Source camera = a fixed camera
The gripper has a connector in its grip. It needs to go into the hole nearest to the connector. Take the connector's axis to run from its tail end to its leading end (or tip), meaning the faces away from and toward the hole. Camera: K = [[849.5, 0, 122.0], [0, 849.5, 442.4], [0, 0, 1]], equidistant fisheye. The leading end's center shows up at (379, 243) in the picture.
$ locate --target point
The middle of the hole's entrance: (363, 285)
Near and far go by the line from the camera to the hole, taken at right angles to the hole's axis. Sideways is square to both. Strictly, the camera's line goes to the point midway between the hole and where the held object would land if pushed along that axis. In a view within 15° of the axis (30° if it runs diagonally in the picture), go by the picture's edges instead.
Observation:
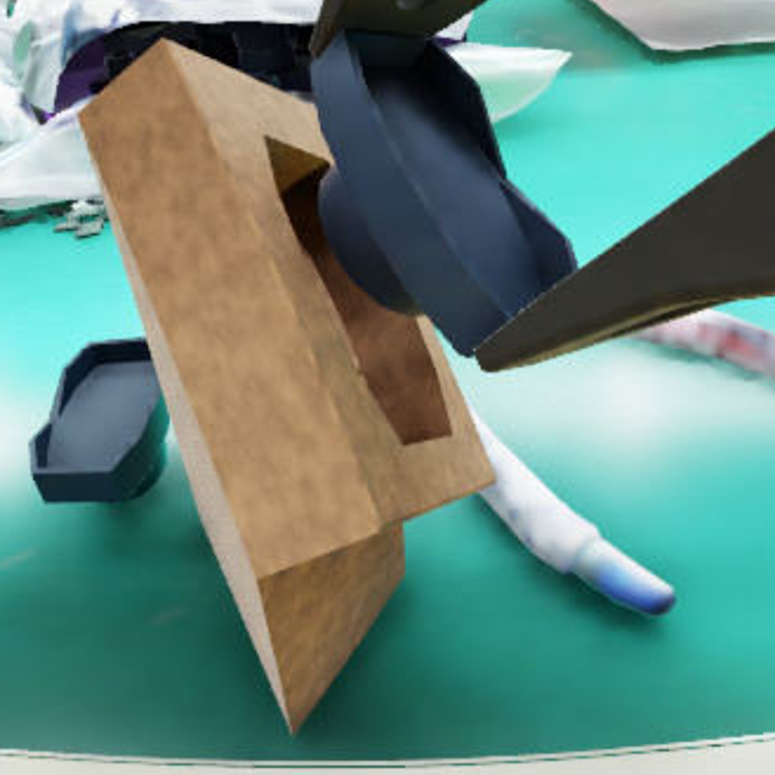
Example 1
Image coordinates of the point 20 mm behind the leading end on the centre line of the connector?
(455, 173)

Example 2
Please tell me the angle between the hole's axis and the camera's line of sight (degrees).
70 degrees

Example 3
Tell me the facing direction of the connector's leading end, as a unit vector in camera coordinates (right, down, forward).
[-0.34, 0.34, 0.88]

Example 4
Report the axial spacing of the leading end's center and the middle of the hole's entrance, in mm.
7 mm

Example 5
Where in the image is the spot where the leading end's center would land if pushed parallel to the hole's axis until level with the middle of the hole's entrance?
(345, 264)

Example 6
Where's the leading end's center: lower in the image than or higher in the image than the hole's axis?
higher

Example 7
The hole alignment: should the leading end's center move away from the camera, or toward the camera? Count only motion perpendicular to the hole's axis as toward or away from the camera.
away

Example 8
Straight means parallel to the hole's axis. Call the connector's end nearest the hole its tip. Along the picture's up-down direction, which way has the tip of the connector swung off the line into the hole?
Downward

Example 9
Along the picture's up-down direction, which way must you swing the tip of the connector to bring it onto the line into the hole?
Upward

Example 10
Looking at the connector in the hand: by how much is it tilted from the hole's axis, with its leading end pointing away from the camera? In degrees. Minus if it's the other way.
22

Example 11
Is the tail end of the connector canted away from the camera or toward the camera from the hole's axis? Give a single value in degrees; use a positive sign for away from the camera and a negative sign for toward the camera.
-22

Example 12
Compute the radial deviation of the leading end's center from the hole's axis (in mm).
5 mm
